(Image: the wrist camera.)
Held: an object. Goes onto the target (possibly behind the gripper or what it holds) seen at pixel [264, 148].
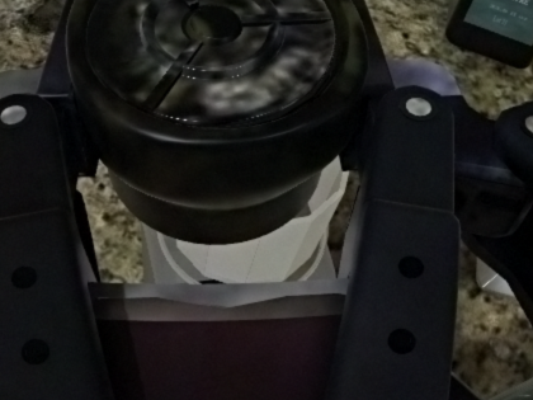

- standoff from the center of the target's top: 4.5 mm
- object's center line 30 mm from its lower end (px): (212, 56)
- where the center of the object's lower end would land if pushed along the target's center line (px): (212, 161)
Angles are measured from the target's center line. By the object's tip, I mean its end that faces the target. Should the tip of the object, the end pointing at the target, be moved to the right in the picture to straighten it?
No
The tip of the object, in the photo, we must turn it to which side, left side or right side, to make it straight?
left
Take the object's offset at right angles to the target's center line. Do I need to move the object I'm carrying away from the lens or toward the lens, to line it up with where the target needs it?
I need to move it away from the lens.
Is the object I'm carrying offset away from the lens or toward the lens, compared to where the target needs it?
It's offset toward the lens.
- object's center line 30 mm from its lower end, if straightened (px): (226, 55)
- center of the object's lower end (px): (214, 150)
